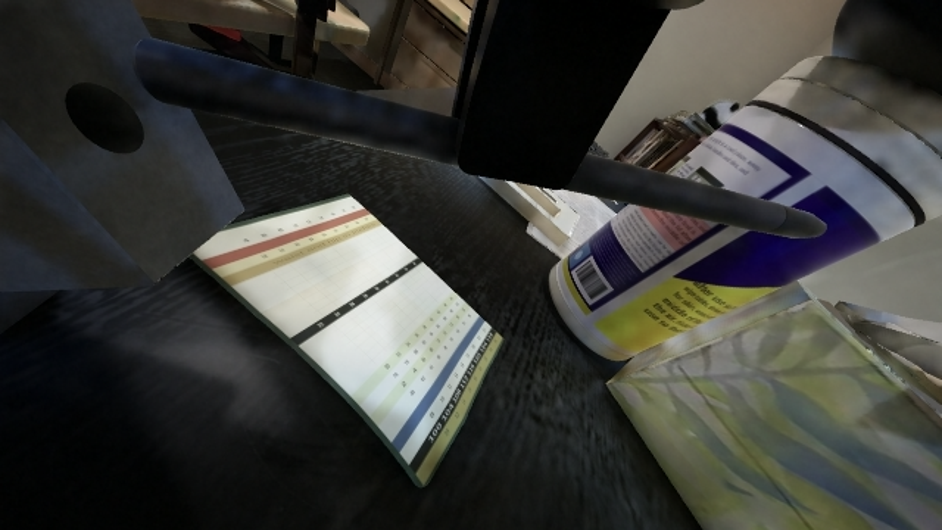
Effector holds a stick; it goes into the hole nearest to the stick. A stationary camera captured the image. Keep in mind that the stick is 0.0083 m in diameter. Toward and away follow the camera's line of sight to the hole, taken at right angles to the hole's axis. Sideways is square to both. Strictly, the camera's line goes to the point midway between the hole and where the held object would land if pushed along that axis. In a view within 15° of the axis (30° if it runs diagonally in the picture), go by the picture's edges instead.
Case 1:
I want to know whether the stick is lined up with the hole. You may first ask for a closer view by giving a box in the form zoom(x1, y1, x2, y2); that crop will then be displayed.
zoom(0, 0, 420, 420)
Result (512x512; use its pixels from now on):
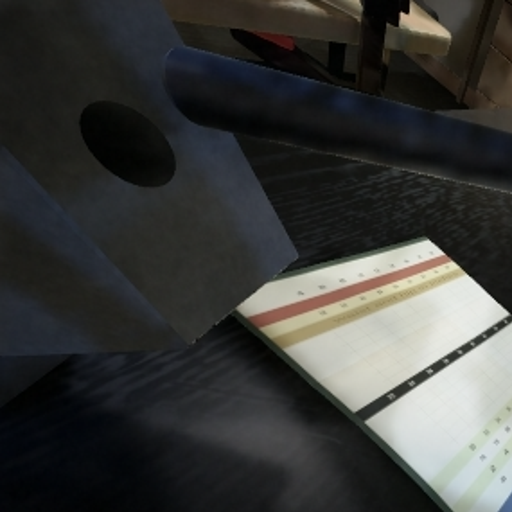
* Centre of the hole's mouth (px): (133, 146)
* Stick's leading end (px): (187, 86)
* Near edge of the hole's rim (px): (89, 149)
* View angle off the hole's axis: 44.9°
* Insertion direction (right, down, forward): [-1.00, 0.04, -0.05]
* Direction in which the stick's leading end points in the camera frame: [-0.96, -0.12, -0.27]
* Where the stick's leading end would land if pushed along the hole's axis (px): (46, 86)
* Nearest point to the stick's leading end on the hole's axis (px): (249, 145)
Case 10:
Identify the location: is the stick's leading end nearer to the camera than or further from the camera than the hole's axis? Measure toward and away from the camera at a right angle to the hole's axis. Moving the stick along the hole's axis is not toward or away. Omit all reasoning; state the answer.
Nearer
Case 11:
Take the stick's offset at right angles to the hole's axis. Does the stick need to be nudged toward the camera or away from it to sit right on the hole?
Away from it
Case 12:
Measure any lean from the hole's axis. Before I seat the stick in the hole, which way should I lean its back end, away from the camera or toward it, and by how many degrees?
Toward the camera, by 6.1 degrees.
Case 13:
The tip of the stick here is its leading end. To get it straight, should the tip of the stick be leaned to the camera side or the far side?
Lean it 6.1° to the far side.
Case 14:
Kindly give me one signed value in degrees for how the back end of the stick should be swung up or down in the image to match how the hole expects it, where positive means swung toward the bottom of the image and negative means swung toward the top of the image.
-14.0°
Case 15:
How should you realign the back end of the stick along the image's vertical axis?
Tilt it up
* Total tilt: 15.3°
